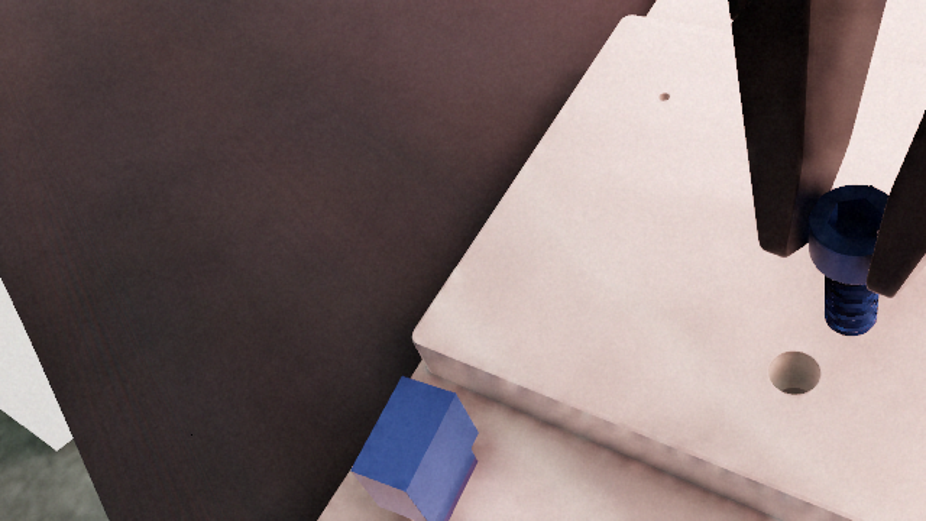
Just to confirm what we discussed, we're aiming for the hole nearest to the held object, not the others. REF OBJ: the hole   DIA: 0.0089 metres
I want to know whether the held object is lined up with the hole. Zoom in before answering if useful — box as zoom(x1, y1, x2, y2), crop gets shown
zoom(596, 180, 926, 510)
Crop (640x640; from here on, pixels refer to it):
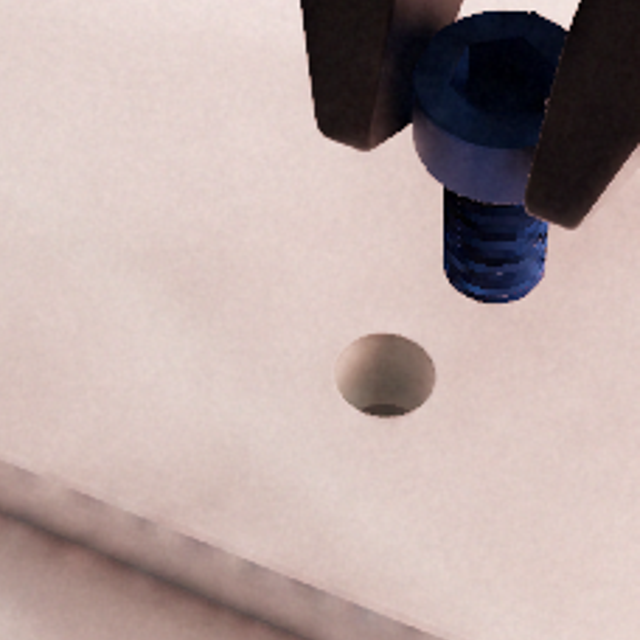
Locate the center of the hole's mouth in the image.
(384, 374)
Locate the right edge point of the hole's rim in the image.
(434, 377)
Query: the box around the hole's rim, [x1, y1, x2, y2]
[334, 333, 433, 415]
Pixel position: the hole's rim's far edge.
(386, 333)
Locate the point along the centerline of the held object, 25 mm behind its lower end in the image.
(505, 99)
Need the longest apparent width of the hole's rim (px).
99 px
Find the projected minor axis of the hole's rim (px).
82 px
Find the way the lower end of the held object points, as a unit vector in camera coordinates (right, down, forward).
[0.27, 0.54, 0.79]
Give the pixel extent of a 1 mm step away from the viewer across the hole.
9.2
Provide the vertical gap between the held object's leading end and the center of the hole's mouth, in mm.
20.7 mm
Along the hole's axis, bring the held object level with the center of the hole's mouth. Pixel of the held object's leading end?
(485, 385)
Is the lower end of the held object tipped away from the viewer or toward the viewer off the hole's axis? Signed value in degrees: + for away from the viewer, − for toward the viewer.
+3.0
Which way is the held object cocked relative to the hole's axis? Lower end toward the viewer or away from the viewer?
Away
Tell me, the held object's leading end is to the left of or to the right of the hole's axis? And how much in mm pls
Right, 9.0 mm
